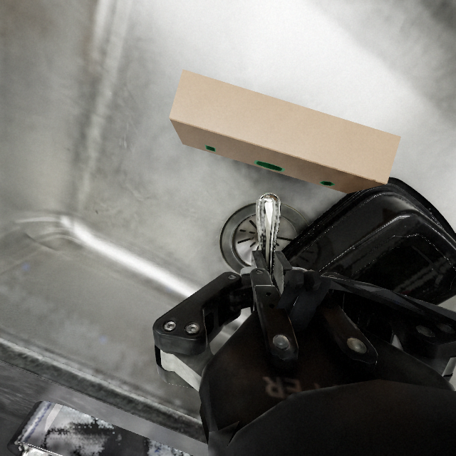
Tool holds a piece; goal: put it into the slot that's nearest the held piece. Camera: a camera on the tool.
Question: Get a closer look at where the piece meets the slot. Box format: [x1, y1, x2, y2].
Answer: [190, 150, 330, 290]
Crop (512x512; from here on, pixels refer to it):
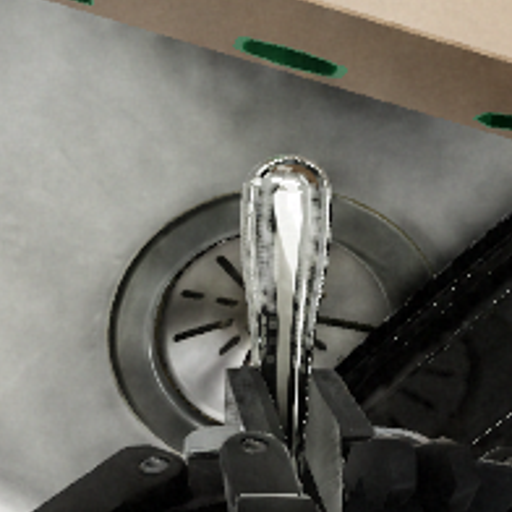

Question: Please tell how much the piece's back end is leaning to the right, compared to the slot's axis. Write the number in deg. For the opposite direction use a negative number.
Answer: 15

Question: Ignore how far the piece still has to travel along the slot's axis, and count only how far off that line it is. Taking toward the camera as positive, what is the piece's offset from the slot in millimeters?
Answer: -4.1 mm

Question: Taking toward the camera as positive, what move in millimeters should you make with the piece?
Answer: 4.1 mm

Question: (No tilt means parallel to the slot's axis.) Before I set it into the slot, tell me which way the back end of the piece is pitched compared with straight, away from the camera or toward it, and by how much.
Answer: Away from the camera by 8°

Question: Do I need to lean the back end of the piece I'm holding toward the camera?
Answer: Yes.

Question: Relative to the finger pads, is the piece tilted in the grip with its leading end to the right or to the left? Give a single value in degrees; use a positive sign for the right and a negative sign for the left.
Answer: 0

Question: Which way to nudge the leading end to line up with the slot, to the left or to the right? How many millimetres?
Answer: 5.6 mm left
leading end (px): [287, 154]
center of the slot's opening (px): [289, 58]
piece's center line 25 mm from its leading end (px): [284, 262]
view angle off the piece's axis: 86°
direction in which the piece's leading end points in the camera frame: [0.01, -0.99, -0.11]
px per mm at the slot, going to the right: 4.5

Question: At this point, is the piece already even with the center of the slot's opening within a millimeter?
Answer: no
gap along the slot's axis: 20.0 mm
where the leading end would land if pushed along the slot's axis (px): [312, 70]
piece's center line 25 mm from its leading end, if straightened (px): [256, 258]
